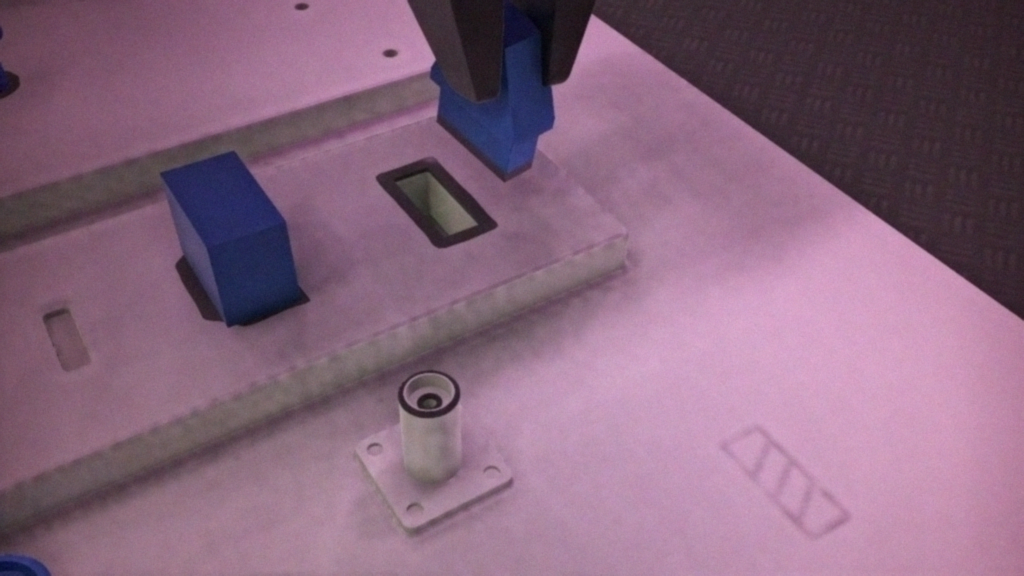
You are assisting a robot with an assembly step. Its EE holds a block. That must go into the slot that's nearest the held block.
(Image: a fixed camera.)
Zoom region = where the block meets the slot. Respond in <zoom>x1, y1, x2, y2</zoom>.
<zoom>270, 0, 650, 380</zoom>
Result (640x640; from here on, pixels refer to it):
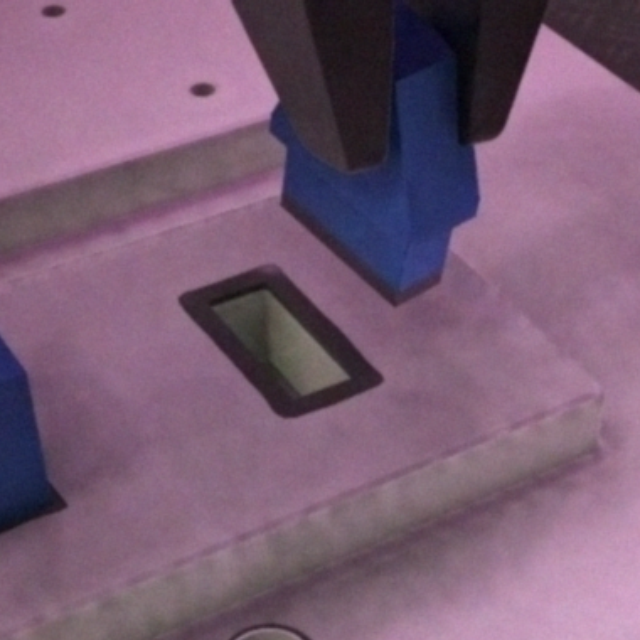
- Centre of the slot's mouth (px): (278, 338)
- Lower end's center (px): (359, 243)
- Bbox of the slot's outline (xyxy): [204, 280, 356, 400]
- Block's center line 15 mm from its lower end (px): (378, 130)
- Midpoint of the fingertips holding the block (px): (405, 143)
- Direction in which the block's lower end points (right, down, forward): [-0.15, 0.63, 0.76]

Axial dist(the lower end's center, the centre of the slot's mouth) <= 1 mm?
No
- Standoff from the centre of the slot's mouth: 8.2 mm
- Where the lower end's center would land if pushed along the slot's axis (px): (359, 306)

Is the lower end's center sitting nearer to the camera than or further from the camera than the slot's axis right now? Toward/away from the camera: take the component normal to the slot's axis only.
Further

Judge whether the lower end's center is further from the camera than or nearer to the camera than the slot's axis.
Further

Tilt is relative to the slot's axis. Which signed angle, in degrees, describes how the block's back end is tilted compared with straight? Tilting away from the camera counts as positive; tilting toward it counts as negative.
-8°

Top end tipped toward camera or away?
toward

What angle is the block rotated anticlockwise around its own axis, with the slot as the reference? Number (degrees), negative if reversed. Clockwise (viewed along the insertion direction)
11

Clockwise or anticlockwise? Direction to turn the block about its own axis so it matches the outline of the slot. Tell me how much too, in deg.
11° clockwise

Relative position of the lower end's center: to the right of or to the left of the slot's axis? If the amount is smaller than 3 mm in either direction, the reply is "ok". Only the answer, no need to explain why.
Right

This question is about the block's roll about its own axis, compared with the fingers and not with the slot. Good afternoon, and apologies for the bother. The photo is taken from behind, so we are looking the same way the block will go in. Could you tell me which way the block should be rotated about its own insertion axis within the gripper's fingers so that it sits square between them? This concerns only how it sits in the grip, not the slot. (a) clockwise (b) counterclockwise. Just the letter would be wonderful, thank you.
a

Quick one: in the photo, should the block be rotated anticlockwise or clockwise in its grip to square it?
It should be rotated clockwise in its grip.

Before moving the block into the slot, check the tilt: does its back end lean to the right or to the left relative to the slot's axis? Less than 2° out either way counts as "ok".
Right

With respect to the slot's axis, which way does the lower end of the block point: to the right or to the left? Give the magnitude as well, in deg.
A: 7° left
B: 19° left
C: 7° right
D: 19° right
A
